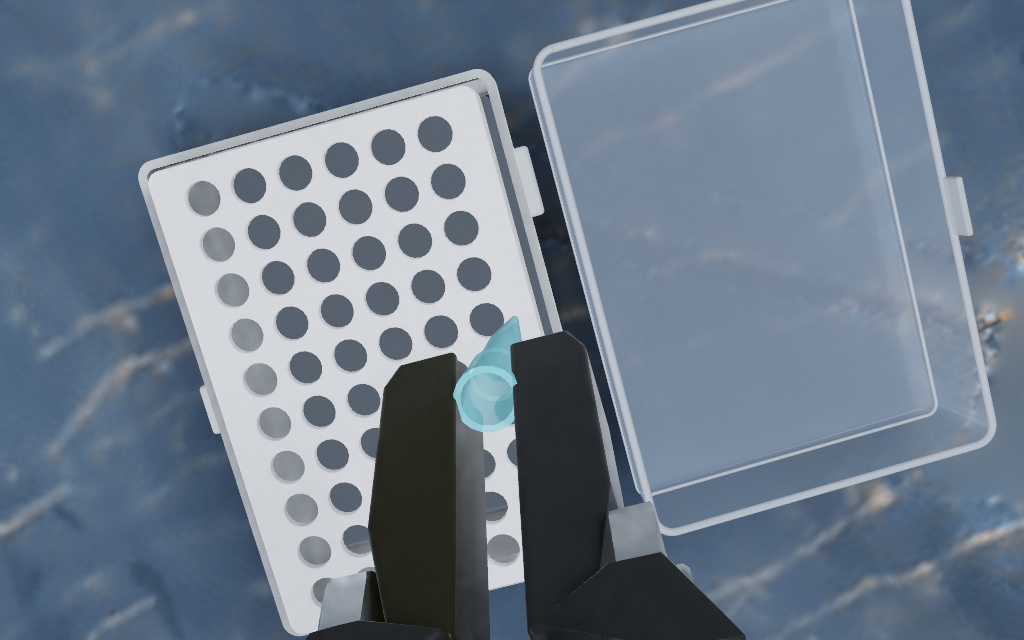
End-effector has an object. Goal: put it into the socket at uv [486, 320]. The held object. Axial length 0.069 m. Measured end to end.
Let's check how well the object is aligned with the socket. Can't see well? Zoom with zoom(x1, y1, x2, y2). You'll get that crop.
zoom(460, 250, 610, 400)
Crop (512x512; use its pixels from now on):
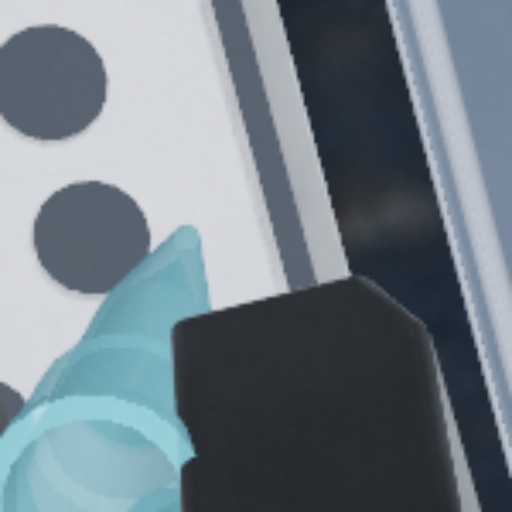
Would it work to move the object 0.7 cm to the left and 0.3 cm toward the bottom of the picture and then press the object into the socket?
Yes. It's already straight, so go ahead.
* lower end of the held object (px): x=186, y=237
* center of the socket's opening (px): x=90, y=240
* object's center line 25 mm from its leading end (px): x=160, y=310
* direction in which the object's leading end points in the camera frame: [0.06, -0.15, 0.99]
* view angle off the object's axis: 9°
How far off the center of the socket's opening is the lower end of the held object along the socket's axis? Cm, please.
Can't tell exactly when looking along the axis: about 0 to 2.4 cm. A side view would settle it.
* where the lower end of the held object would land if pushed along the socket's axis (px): x=195, y=190
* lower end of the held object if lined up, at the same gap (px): x=72, y=292
